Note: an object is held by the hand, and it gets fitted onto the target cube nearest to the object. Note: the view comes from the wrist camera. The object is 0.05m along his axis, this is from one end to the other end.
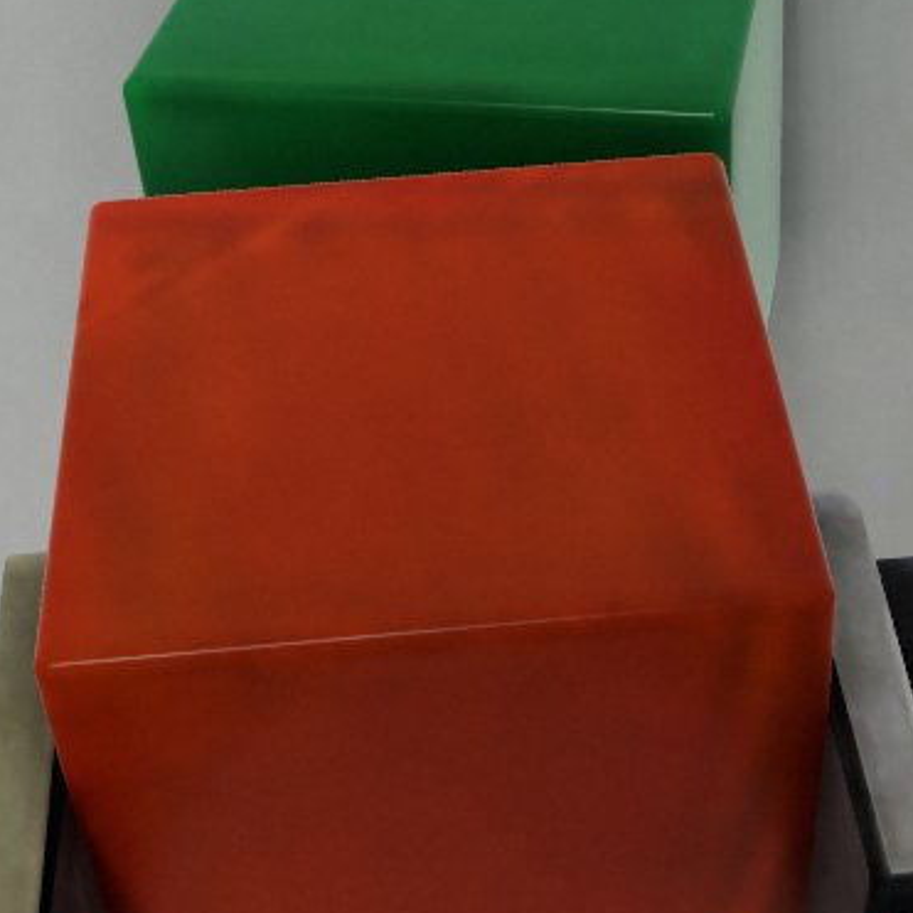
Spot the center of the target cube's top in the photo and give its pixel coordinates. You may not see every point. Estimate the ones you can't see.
[441, 341]
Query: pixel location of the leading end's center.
[430, 410]
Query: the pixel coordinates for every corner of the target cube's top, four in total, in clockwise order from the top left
[111, 81], [732, 111], [731, 569], [205, 527]
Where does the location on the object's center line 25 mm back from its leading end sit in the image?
[445, 620]
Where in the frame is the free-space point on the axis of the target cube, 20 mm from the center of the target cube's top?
[389, 492]
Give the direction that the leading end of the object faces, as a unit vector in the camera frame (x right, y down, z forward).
[-0.10, -0.66, 0.75]
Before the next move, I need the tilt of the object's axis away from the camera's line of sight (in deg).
40 degrees
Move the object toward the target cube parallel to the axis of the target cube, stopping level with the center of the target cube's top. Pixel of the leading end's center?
[448, 357]
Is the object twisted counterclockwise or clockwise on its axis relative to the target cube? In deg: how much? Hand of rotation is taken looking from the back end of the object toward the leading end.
Clockwise, 1 degree
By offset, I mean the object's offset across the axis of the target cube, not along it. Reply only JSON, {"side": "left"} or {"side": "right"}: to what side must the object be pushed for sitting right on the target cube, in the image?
{"side": "left"}
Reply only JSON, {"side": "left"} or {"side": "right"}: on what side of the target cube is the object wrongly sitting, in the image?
{"side": "right"}
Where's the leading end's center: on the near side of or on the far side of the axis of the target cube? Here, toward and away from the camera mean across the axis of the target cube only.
Far side
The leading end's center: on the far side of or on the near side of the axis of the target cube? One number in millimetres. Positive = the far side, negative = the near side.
1.5
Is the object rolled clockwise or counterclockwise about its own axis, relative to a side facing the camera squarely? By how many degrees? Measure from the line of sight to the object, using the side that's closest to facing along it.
Counterclockwise, 1 degree
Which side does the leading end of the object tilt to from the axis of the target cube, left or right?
Left
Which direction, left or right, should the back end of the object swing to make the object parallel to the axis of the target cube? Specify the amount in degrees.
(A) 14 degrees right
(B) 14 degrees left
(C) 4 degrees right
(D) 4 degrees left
B
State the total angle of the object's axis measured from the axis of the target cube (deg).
15 degrees
